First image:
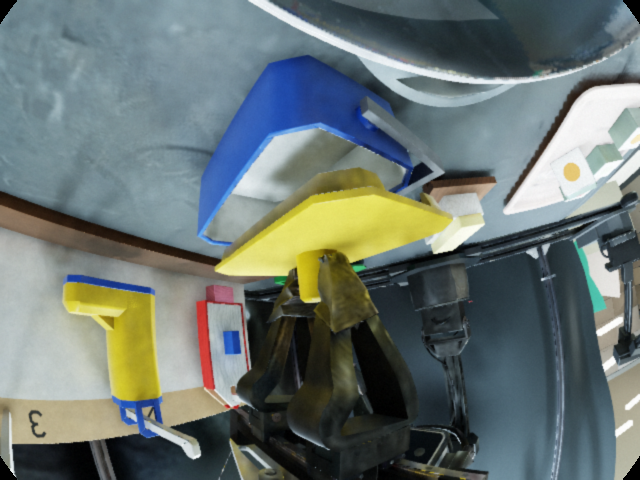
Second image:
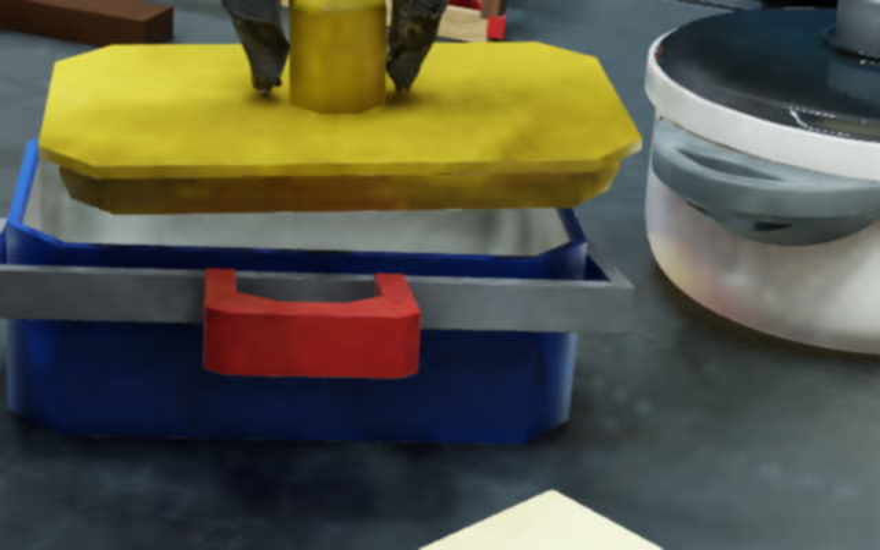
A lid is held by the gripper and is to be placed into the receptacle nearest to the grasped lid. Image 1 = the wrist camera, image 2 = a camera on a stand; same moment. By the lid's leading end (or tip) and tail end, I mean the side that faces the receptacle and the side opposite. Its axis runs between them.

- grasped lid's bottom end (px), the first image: [314, 229]
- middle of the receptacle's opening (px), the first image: [289, 212]
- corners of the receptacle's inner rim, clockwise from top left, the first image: [291, 117], [420, 176], [290, 250], [197, 241]
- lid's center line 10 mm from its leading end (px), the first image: [316, 248]
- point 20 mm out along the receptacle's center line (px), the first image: [293, 248]
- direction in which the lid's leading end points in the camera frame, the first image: [-0.12, -0.96, 0.27]
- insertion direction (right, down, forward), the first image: [-0.12, -0.94, 0.32]
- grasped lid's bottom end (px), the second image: [336, 154]
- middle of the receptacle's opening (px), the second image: [297, 188]
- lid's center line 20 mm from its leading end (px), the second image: [337, 66]
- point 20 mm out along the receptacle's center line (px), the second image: [301, 102]
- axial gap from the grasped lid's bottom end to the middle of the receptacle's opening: 11.4 mm
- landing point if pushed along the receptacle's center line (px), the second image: [333, 204]
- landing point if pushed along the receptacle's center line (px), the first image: [311, 209]

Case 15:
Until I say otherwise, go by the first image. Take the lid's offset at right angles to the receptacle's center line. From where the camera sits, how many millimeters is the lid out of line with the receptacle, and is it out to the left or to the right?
11.7 mm, to the right

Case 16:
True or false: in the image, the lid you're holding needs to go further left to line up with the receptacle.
True

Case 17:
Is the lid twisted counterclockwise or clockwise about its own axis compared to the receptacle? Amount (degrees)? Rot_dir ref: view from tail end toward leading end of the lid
1° counterclockwise

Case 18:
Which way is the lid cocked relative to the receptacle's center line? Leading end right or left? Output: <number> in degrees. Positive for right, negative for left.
0

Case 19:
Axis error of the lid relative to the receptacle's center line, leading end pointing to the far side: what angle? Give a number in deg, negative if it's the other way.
-3

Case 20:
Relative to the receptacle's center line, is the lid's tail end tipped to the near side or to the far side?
far side

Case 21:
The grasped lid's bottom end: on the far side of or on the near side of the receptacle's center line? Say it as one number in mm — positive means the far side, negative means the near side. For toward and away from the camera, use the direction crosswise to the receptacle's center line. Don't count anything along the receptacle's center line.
-0.9

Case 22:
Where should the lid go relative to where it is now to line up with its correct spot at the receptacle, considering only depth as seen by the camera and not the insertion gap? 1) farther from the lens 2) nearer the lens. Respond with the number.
1

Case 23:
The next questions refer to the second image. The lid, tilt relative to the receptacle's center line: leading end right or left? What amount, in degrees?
3° right

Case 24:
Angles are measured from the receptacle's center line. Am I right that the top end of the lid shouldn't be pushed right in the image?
No

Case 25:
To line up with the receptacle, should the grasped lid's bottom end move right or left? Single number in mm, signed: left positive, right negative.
8.2
